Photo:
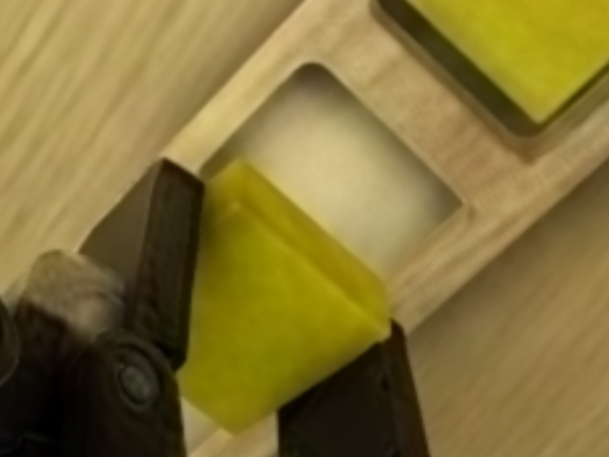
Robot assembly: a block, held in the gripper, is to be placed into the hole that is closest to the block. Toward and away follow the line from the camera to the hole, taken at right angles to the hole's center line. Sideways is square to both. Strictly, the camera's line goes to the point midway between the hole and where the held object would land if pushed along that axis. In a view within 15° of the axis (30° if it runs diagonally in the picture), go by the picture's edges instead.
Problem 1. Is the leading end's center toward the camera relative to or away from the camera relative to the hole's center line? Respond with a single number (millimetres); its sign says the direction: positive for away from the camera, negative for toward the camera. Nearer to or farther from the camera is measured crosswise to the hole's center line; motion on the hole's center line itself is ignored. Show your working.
Leading end at [239, 274], hole at [318, 206]
Gap along the axis ≈ 28.7 mm
Pushed straight in, it lands at [278, 205]
Its miss has a component of 19.1 px away from the camera
Scale that way ≈ 5.25 px/mm
Offset = 19.1 / 5.25 = 3.6 mm
Answer: +3.6
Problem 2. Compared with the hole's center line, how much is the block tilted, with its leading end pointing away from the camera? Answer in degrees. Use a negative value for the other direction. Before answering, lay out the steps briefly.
Leading end at [239, 274]
10 mm back along its center line: [235, 325]
If it were straight, that would be at [222, 305]
The difference has a component of 13.2 px away from the camera
At about 6.49 px/mm, that's 13.2 / 6.49 = 2.0 mm
Its back end leans asin(2.0 / 10) = 12° that way, so its leading end points toward the camera
Answer: -12
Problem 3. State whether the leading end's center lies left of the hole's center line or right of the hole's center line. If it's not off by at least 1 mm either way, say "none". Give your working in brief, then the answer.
Leading end at [239, 274], hole at [318, 206]
Gap along the axis ≈ 28.7 mm
Pushed straight in, it lands at [278, 205]
Its miss has a component of 36.1 px left
Scale that way ≈ 5.69 px/mm
Offset = 36.1 / 5.69 = 6.3 mm
Answer: left
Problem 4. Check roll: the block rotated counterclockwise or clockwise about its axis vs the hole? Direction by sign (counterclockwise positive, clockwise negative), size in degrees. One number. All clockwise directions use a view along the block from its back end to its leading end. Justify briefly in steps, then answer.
Across its leading end, its midline runs from [164, 212] to [310, 333]
Matched to the hole, that would run from [157, 218] to [317, 328]
So it's rolled about 6° clockwise
Answer: -6
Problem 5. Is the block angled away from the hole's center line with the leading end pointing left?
yes
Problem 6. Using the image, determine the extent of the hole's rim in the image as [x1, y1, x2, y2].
[170, 52, 479, 354]
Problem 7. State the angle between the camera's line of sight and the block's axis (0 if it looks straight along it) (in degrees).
43°
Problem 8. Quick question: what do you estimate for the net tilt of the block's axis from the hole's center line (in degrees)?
21°
